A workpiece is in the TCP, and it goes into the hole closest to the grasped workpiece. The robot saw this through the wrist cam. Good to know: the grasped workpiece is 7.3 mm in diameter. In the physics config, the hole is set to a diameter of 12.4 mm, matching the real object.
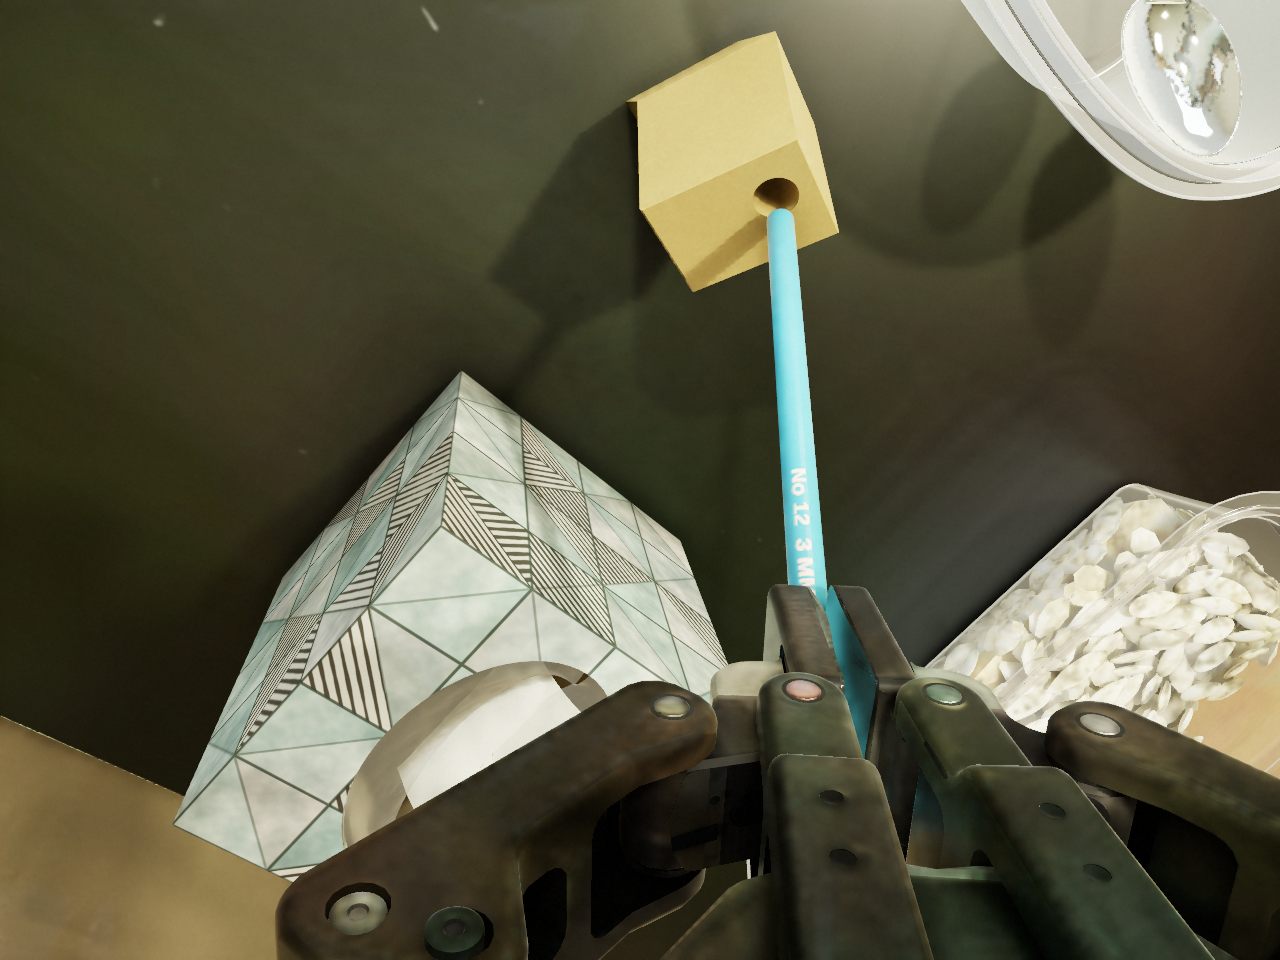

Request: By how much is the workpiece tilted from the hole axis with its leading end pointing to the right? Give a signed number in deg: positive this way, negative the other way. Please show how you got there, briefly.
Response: Leading end at [780, 218]
50 mm back along its center line: [789, 350]
If it were straight, that would be at [802, 351]
The difference has a component of 12.5 px to the left
At about 4.34 px/mm, that's 12.5 / 4.34 = 2.9 mm
Its rear end leans asin(2.9 / 50) = 3° that way, so its leading end points to the right
Answer: 3

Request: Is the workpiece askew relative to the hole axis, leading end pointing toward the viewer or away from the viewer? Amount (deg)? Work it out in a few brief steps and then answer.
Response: Leading end at [780, 218]
50 mm back along its center line: [789, 350]
If it were straight, that would be at [802, 351]
The difference has a component of 2.6 px toward the viewer
At about 2.99 px/mm, that's 2.6 / 2.99 = 0.9 mm
Its rear end leans asin(0.9 / 50) = 1° that way, so its leading end points away from the viewer
Answer: away, 1 deg

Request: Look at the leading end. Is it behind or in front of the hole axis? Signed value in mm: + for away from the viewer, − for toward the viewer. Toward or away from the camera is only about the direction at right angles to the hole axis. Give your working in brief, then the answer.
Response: Leading end at [780, 218], hole at [775, 197]
Gap along the axis ≈ 3.3 mm
Pushed straight in, it lands at [778, 210]
Its miss has a component of 13.1 px away from the viewer
Scale that way ≈ 3.08 px/mm
Offset = 13.1 / 3.08 = 4.3 mm
Answer: 4.3

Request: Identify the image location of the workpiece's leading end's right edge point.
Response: [793, 215]

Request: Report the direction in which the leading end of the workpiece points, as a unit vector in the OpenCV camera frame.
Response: [0.05, -0.80, 0.60]

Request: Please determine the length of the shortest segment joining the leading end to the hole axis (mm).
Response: 4.2 mm
